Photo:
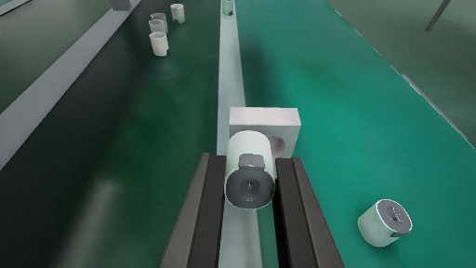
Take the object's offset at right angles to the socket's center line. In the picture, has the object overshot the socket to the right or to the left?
It has overshot to the left.
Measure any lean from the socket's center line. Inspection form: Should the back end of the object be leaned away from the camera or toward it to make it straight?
The back end should be leaned 18° away from the camera.
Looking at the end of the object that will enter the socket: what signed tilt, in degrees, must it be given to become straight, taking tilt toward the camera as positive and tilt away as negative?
18°
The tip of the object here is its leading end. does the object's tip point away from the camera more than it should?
yes
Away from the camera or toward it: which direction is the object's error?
Toward the camera.
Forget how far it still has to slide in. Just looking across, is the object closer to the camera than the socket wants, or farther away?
closer
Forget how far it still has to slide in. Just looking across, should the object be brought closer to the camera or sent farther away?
farther away
